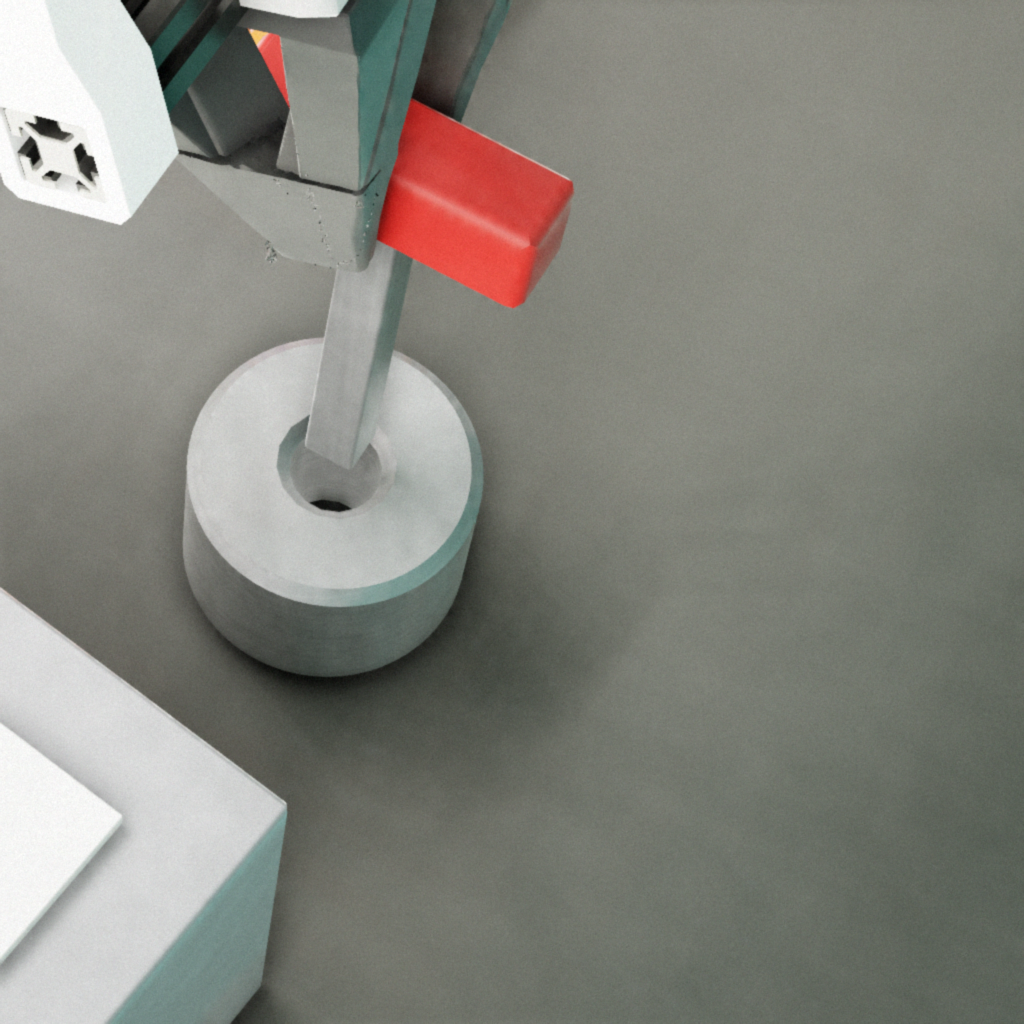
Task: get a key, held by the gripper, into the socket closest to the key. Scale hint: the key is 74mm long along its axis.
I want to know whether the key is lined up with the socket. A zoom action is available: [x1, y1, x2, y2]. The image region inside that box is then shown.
[170, 280, 470, 580]
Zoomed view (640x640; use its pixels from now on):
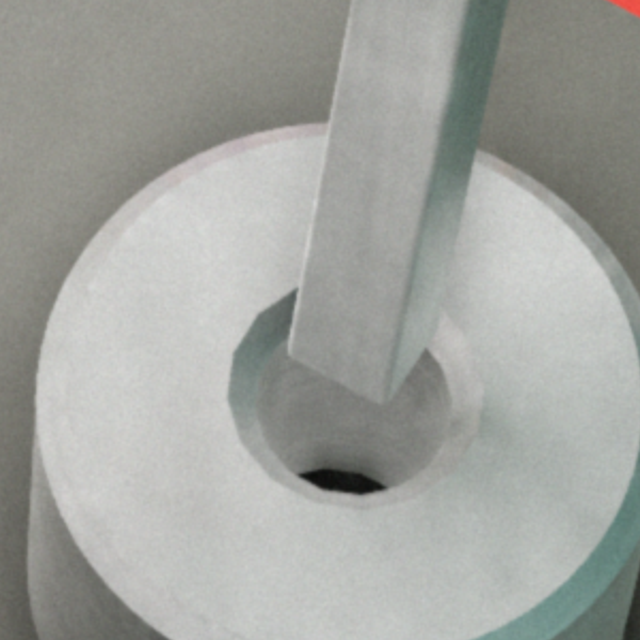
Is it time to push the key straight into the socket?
Not yet. Swing the key's upper end 8 degrees towards the camera, pivoting on its lower end. Then guide it straight in.
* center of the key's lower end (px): (361,343)
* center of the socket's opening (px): (355,392)
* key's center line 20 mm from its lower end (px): (393,182)
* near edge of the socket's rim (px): (339,500)
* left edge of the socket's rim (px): (237,374)
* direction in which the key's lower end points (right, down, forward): [-0.15, 0.52, 0.84]
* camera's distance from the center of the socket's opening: 49.5 cm
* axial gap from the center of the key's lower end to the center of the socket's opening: 5 mm
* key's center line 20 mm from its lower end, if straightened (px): (380,214)
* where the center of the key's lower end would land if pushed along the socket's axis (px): (357,372)
